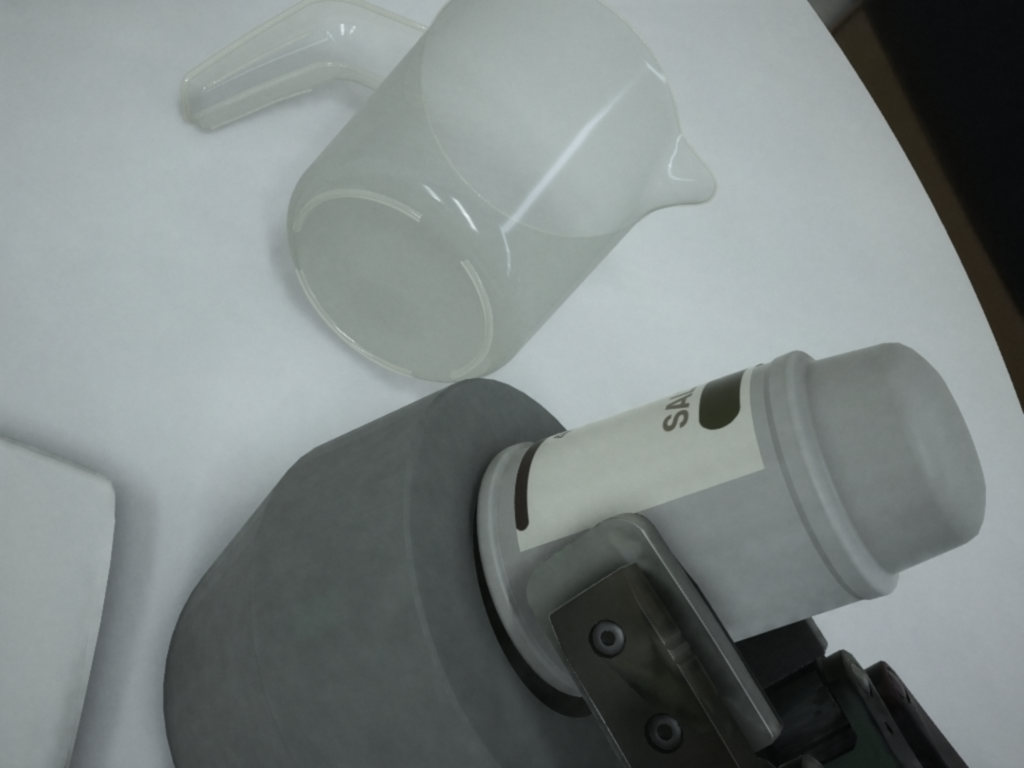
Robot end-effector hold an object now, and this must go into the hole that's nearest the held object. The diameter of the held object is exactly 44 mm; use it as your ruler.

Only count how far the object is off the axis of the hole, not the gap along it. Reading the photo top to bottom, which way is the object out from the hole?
Toward the top

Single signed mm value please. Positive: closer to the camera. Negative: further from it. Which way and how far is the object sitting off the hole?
2.3
